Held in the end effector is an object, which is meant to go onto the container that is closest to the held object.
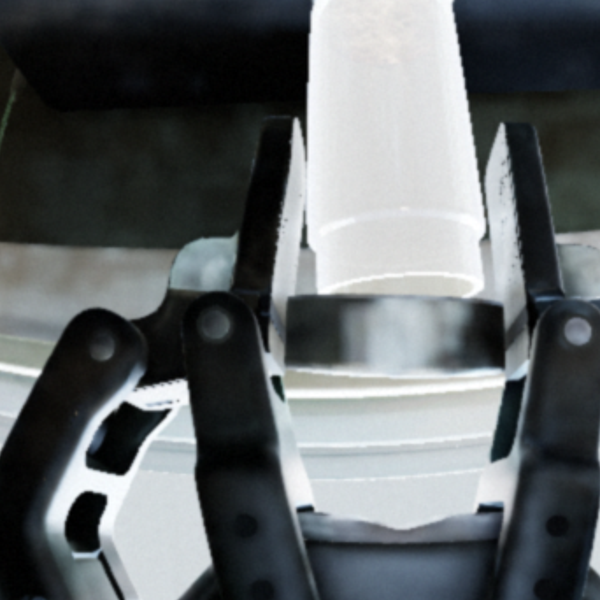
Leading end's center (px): (393, 306)
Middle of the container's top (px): (401, 295)
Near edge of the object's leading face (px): (390, 293)
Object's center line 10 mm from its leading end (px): (393, 355)
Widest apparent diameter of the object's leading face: 223 px
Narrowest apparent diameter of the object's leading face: 20 px
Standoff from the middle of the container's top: 0.0061 m
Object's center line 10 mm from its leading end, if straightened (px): (397, 355)
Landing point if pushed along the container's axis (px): (391, 276)
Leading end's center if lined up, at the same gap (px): (403, 320)

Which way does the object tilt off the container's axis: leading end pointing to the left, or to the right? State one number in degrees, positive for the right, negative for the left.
5

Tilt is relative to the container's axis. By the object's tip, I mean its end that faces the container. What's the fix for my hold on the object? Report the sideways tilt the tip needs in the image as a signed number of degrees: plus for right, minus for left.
-5°

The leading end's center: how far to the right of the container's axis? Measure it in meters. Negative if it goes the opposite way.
-0.0017

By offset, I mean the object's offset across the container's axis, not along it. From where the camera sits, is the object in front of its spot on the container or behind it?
in front

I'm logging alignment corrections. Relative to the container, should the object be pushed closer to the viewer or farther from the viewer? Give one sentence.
It should be pushed farther from the viewer.

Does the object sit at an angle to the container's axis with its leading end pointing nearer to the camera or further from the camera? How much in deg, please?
7° nearer
